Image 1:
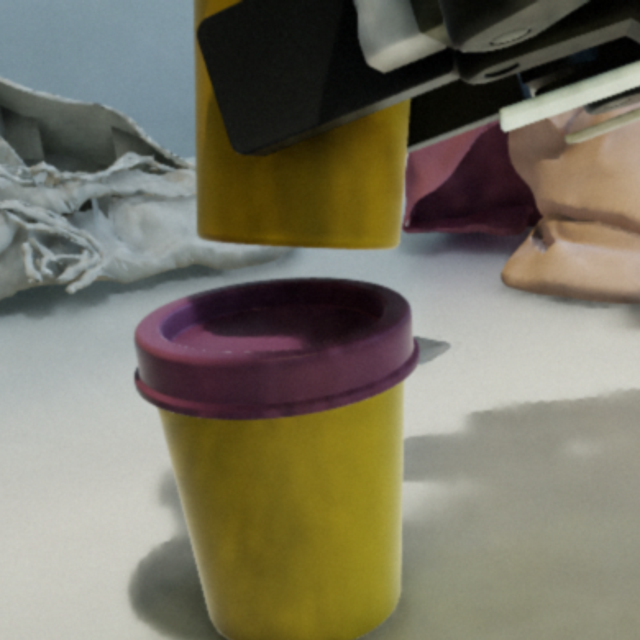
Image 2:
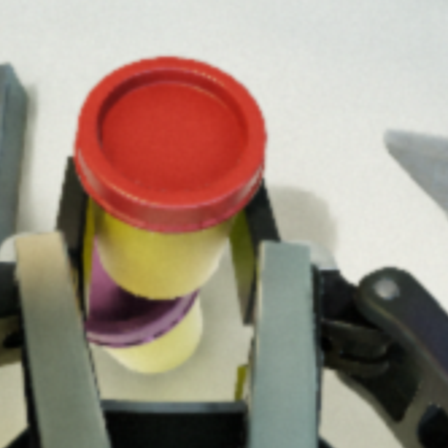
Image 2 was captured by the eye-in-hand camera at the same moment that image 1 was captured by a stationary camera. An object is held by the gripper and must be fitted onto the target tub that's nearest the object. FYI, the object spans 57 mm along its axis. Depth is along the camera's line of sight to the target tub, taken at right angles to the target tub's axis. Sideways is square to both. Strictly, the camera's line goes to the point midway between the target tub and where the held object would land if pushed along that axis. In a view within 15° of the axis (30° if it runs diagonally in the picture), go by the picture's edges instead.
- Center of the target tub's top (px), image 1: (273, 313)
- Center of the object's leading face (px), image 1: (299, 244)
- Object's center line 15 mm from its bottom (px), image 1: (301, 159)
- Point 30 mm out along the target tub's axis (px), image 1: (253, 134)
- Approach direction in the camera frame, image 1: [0.06, 0.93, 0.37]
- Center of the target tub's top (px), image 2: (117, 262)
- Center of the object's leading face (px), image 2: (159, 243)
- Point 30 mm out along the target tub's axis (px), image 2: (90, 212)
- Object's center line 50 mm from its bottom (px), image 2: (170, 143)
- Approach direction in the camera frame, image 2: [0.19, 0.67, 0.72]
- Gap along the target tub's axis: 8.3 mm
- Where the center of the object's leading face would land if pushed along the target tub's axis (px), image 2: (164, 256)
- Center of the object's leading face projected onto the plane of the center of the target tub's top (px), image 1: (303, 289)
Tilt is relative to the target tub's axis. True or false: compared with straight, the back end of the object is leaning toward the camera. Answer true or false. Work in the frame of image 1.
false
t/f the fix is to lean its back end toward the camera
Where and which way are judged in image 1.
true
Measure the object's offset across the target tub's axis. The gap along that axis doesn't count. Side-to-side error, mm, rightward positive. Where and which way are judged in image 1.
5.7 mm
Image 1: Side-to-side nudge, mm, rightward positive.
-5.7 mm
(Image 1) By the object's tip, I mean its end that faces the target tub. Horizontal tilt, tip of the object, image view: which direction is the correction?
Right
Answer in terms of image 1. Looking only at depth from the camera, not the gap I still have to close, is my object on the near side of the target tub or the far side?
It's on the far side.
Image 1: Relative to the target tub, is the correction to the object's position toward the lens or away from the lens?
Toward the lens
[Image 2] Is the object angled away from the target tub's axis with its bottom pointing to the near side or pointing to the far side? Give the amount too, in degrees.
Far side, 7°
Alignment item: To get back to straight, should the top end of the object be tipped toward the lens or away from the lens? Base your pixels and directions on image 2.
The top end should be tipped 7° away from the lens.
